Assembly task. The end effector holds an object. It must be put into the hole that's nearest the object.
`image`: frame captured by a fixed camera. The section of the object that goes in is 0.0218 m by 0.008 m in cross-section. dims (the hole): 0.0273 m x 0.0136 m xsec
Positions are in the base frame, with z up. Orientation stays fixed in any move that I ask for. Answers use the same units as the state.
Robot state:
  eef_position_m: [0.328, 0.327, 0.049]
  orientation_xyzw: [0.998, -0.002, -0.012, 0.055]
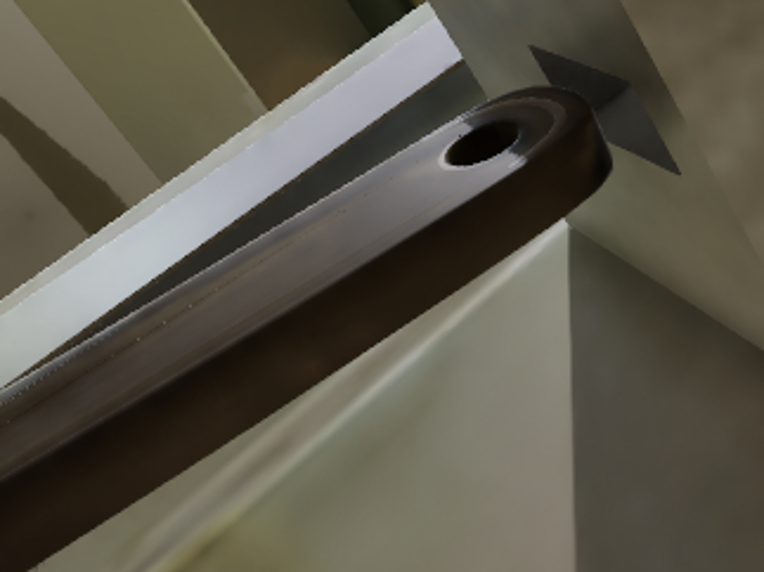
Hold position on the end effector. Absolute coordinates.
[0.328, 0.327, 0.049]
